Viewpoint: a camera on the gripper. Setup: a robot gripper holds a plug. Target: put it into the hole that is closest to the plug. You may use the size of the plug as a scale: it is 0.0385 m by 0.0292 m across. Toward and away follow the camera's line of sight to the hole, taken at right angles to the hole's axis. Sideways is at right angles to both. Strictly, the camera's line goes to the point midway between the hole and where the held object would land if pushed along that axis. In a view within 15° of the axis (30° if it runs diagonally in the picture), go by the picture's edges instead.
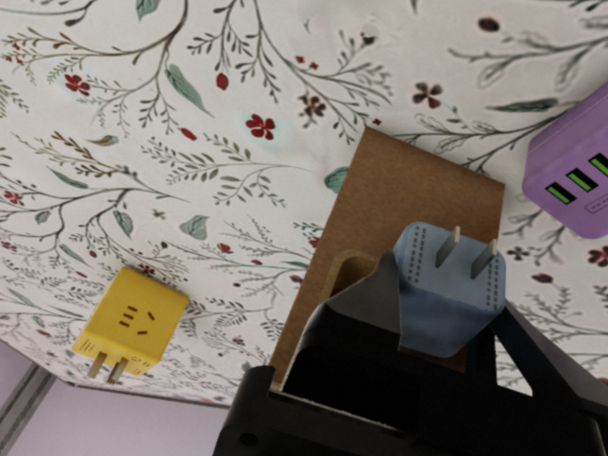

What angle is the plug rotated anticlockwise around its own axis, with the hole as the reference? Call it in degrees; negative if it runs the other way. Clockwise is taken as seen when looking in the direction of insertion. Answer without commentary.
5
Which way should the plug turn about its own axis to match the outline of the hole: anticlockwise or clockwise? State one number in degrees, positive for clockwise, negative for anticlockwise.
5
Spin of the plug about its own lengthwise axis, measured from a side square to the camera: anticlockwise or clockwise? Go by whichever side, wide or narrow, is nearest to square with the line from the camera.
Anticlockwise
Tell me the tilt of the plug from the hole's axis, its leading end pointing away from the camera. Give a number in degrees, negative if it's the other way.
-1
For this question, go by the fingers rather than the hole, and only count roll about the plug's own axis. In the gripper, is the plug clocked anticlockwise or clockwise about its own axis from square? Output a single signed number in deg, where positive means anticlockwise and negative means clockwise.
2
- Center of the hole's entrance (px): (382, 298)
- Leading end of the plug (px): (414, 316)
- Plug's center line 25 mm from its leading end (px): (438, 286)
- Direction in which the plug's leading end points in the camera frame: [-0.31, 0.53, 0.79]
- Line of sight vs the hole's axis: 33°
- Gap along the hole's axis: 0.4 mm
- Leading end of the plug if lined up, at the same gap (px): (382, 298)
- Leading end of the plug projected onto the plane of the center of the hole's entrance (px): (413, 316)
